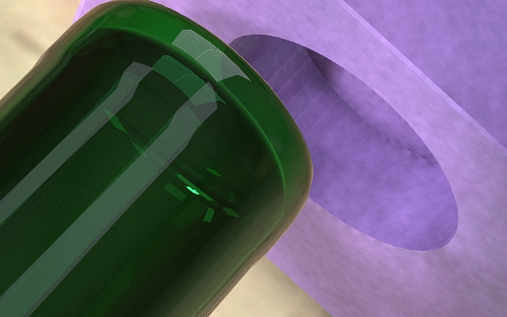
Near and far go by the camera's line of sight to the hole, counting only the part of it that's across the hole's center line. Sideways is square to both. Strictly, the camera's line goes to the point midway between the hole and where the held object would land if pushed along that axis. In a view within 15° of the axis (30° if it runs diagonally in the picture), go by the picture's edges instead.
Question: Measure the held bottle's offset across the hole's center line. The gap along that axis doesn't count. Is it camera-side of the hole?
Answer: Yes.
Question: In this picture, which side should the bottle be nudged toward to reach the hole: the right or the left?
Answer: It should be nudged toward the right.
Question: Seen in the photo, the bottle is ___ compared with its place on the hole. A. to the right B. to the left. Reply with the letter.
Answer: B
